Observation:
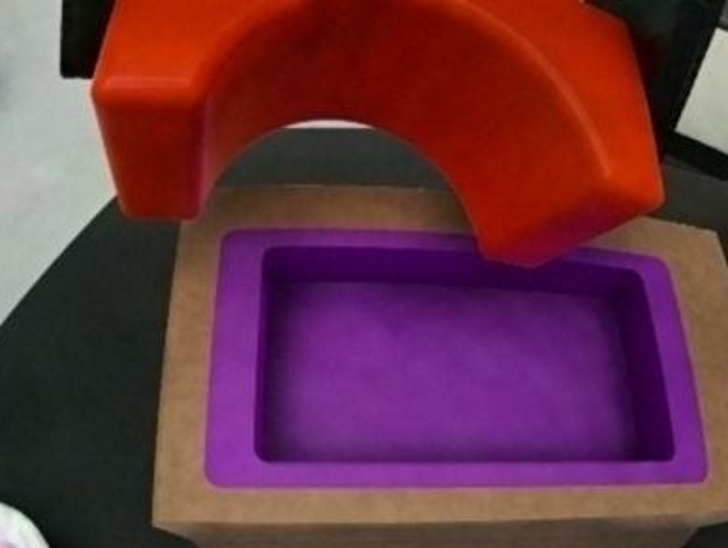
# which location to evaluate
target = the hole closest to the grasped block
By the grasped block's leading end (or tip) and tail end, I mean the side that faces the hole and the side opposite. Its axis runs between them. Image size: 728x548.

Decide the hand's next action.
Swing the grasped block's tail end 15° left and 10° to the far side, pivoting on its leading end. Shift the grasped block 26.5 mm right and 18.3 mm to the near side. Then slide it straight in.
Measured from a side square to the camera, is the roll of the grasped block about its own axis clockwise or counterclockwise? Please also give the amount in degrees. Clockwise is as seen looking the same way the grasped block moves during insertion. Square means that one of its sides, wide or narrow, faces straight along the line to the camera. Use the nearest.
Counterclockwise, 22°
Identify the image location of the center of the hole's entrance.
[479, 349]
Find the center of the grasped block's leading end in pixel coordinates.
[349, 148]
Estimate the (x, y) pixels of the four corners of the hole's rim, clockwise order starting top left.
[262, 246], [640, 270], [676, 461], [252, 462]
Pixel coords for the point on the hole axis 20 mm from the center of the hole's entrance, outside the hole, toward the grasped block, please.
[522, 283]
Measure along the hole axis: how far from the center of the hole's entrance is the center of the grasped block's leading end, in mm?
14.5 mm
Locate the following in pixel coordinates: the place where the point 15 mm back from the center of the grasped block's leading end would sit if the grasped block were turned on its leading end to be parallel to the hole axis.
[355, 69]
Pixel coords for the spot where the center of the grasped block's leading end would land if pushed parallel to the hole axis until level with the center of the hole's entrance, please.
[344, 208]
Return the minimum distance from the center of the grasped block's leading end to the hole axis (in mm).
32.2 mm
